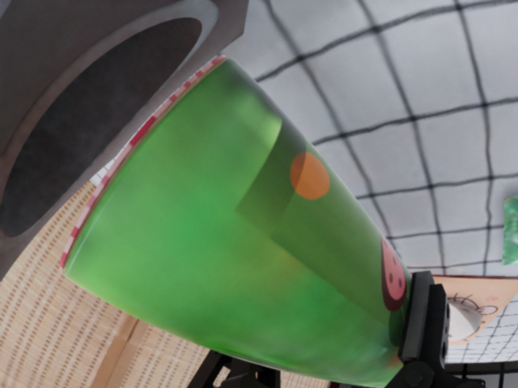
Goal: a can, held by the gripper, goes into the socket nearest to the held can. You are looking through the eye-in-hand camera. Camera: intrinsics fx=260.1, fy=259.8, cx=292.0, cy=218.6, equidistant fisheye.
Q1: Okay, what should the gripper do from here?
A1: Tilt the can's back end 4° toward the bottom of the picture, pivoting on its leading end. Shift the can 1 mm toward the bottom of the picture and 1 mm toward the viewer. Then slide it straight in.
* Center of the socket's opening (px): (99, 126)
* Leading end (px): (132, 154)
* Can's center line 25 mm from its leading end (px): (203, 211)
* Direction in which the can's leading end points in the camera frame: [-0.62, -0.56, -0.55]
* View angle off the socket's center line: 77°
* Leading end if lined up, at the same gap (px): (130, 157)
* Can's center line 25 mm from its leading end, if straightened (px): (199, 216)
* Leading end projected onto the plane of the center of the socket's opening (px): (102, 124)
